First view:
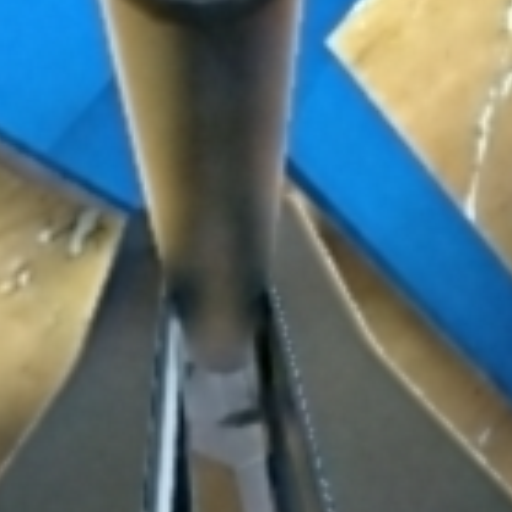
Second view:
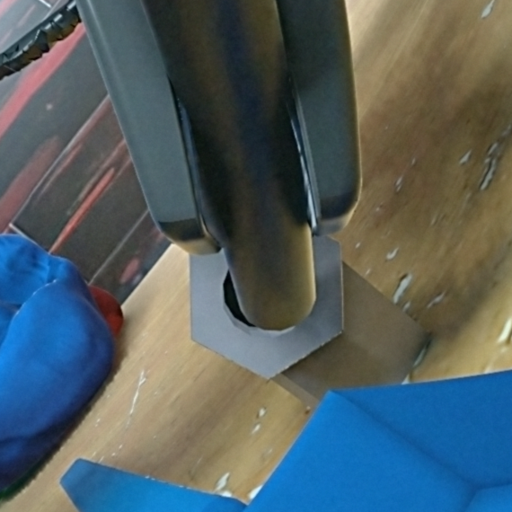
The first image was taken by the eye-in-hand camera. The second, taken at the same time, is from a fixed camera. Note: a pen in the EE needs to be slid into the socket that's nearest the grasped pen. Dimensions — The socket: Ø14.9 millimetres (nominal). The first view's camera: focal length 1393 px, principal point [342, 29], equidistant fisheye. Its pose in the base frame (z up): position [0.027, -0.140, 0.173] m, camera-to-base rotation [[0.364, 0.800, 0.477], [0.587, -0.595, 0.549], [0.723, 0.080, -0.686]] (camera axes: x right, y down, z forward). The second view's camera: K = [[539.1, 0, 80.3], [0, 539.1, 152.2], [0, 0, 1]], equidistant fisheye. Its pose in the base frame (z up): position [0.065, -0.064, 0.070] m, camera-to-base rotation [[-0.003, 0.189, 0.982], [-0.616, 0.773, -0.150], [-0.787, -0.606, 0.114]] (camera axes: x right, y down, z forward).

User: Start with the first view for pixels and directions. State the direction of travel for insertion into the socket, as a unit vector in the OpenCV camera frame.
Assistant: [0.09, 0.85, 0.52]
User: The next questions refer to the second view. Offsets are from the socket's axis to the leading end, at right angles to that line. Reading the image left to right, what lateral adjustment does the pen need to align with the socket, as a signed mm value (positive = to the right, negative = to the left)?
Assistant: -1.0 mm
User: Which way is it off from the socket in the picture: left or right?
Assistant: Right
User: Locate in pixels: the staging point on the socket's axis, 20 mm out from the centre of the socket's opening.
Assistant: [277, 302]
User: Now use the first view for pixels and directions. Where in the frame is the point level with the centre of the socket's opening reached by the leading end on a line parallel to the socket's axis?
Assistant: [233, 383]
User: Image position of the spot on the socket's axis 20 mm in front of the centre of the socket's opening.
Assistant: [217, 277]
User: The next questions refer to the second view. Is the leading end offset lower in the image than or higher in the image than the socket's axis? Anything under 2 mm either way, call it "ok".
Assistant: ok
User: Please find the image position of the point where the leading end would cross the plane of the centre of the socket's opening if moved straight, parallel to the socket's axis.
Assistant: [273, 296]
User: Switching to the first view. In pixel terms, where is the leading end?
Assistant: [223, 335]
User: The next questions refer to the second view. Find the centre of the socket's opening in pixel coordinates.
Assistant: [267, 292]
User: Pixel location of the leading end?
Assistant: [278, 301]
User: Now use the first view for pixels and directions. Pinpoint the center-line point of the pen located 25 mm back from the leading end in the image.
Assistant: [220, 298]
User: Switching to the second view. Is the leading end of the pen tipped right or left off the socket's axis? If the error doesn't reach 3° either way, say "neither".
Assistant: right
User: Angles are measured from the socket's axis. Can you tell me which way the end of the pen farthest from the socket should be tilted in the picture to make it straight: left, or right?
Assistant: Right
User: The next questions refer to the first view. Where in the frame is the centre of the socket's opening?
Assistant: [239, 387]
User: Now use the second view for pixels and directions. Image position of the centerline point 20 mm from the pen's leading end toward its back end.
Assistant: [261, 211]
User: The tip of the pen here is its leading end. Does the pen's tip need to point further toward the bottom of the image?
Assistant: No
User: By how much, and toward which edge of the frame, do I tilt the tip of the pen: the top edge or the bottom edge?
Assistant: 36° toward the top edge
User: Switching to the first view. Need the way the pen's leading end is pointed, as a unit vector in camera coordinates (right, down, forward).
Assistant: [-0.07, 0.38, 0.92]
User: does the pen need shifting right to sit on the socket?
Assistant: yes
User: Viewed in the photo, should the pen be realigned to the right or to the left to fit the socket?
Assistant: Right
